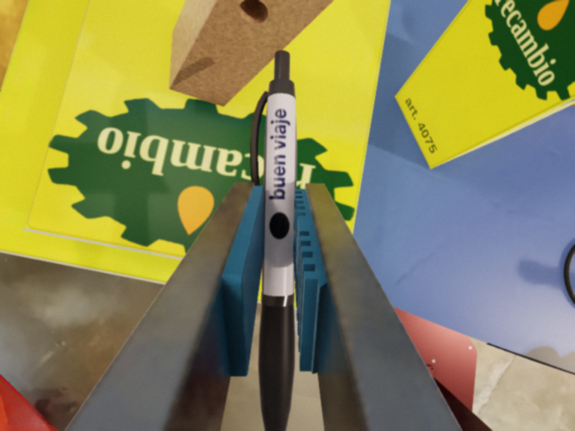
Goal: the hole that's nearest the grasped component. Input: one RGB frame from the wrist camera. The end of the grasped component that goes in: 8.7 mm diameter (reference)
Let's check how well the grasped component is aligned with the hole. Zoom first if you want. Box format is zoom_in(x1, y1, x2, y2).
zoom_in(200, 0, 370, 170)
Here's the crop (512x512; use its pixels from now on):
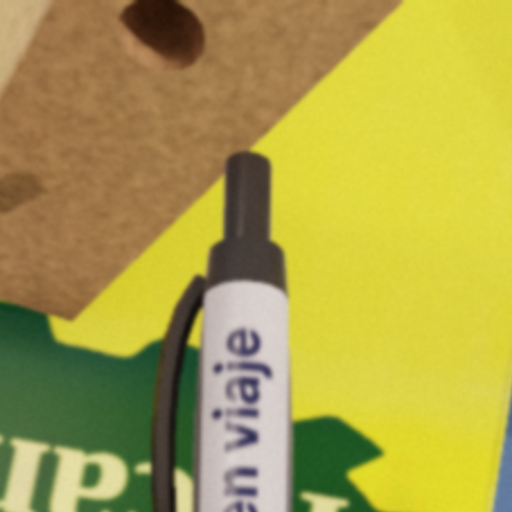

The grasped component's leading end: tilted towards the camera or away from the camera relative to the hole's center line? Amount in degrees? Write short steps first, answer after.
Leading end at [248, 166]
30 mm back along its center line: [243, 438]
If it were straight, that would be at [241, 433]
The difference has a component of 5.5 px away from the camera
At about 3.34 px/mm, that's 5.5 / 3.34 = 1.6 mm
Its tail end leans asin(1.6 / 30) = 3° that way, so its leading end points towards the camera
Answer: Towards, 3 degrees

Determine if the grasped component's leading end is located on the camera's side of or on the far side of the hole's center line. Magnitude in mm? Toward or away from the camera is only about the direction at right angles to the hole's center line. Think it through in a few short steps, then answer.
Leading end at [248, 166], hole at [161, 36]
Gap along the axis ≈ 12.1 mm
Pushed straight in, it lands at [251, 63]
Its miss has a component of 18.4 px away from the camera
Scale that way ≈ 7.55 px/mm
Offset = 18.4 / 7.55 = 2.4 mm
Answer: Far side, 2.4 mm

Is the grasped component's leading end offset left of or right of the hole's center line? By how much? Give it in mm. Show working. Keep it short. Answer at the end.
Leading end at [248, 166], hole at [161, 36]
Gap along the axis ≈ 12.1 mm
Pushed straight in, it lands at [251, 63]
Its miss has a component of 90.7 px right
Scale that way ≈ 9.3 px/mm
Offset = 90.7 / 9.3 = 9.8 mm
Answer: Right, 9.8 mm

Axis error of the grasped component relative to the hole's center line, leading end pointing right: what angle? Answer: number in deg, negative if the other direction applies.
-1
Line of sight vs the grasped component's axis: 57 degrees
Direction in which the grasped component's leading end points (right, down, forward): [0.02, -1.00, 0.04]
